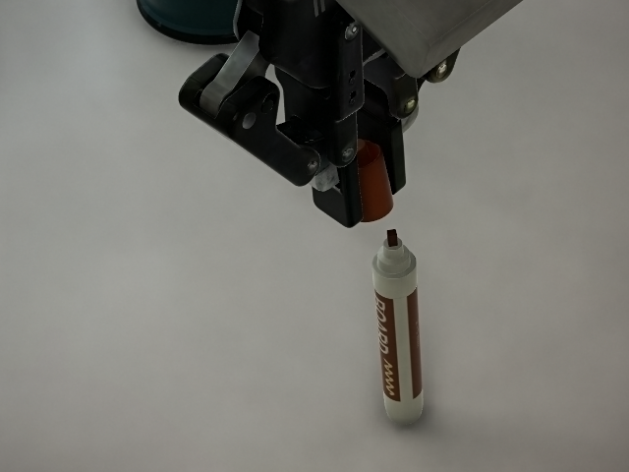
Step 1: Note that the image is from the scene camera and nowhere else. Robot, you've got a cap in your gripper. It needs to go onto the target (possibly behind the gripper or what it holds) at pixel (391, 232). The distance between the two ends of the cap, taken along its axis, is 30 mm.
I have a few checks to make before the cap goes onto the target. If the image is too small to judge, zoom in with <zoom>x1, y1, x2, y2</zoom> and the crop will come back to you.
<zoom>310, 120, 440, 250</zoom>
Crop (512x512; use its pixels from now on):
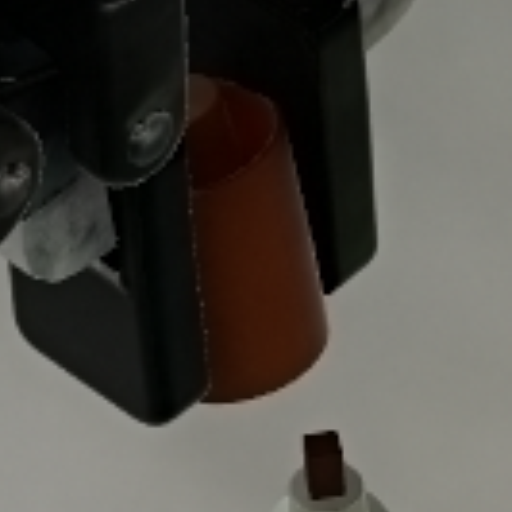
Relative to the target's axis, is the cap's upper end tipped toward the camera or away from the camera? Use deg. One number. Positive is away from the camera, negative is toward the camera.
8
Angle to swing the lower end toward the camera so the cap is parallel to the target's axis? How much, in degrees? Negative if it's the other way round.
-8
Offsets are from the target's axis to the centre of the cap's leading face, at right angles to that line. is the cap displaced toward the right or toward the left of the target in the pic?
toward the left
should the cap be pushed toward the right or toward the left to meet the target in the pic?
toward the right
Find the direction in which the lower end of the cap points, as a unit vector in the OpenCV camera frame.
[0.23, 0.77, 0.59]
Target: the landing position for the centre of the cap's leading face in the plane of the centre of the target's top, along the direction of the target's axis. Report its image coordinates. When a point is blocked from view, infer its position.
(246, 422)
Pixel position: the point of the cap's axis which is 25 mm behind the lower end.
(185, 143)
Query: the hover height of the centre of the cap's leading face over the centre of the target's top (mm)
10.5 mm
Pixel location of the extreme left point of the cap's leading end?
(150, 365)
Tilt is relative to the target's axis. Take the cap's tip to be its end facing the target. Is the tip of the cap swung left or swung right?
It's swung right.
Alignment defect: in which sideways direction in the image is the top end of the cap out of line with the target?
Left
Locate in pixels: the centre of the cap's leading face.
(240, 347)
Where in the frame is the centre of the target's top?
(322, 443)
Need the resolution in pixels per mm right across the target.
10.1
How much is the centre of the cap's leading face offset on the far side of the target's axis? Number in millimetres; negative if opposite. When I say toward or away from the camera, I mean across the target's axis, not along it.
3.7
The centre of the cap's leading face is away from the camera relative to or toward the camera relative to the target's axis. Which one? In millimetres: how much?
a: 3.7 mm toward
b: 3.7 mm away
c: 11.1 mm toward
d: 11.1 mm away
b
